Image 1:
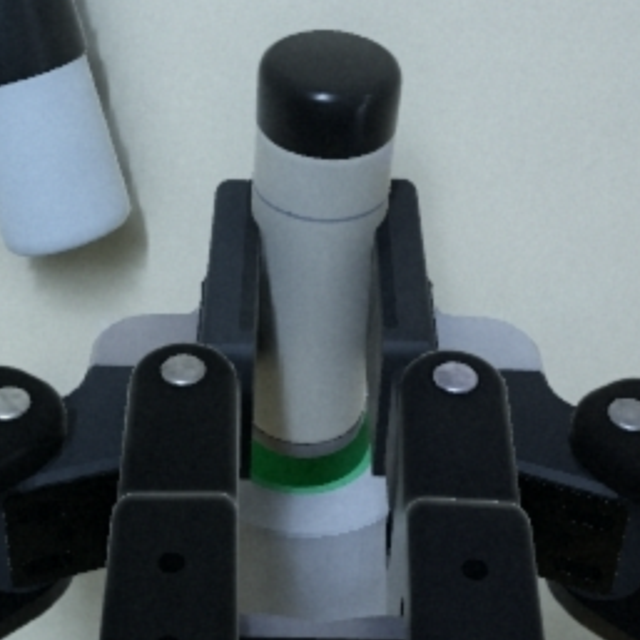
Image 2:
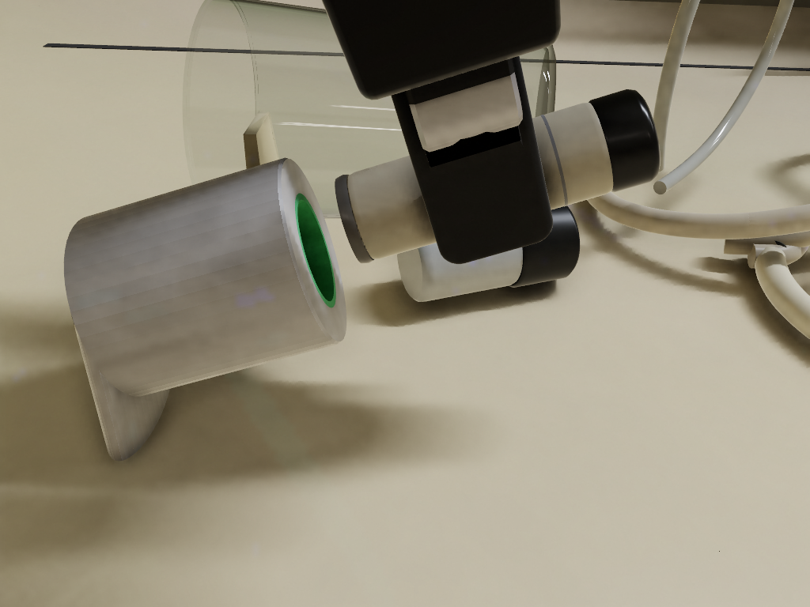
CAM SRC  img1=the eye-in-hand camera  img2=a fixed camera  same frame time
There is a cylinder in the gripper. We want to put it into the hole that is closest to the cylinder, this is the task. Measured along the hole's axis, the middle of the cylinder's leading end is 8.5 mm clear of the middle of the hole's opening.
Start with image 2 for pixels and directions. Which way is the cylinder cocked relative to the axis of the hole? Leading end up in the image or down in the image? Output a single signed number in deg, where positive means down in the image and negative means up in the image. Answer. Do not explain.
1
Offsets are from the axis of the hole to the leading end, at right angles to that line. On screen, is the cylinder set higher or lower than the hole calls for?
higher
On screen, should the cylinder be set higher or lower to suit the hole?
lower
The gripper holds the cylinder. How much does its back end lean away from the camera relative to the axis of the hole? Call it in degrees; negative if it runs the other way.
-1
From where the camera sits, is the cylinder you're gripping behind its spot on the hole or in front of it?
In front
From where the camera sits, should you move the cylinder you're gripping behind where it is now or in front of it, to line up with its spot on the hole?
Behind
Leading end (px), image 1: (301, 414)
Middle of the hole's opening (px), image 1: (298, 434)
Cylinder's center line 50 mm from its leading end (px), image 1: (325, 128)
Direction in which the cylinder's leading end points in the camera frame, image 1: [-0.07, 0.84, 0.53]
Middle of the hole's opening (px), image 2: (316, 250)
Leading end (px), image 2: (349, 221)
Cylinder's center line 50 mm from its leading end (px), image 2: (594, 148)
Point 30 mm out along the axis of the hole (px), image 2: (457, 211)
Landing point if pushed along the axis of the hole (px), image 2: (308, 232)
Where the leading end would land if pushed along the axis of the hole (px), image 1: (298, 456)
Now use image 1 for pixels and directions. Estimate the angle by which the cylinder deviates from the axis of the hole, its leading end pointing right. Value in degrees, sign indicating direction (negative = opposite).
0
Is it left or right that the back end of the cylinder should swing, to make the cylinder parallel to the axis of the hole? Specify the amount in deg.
0°
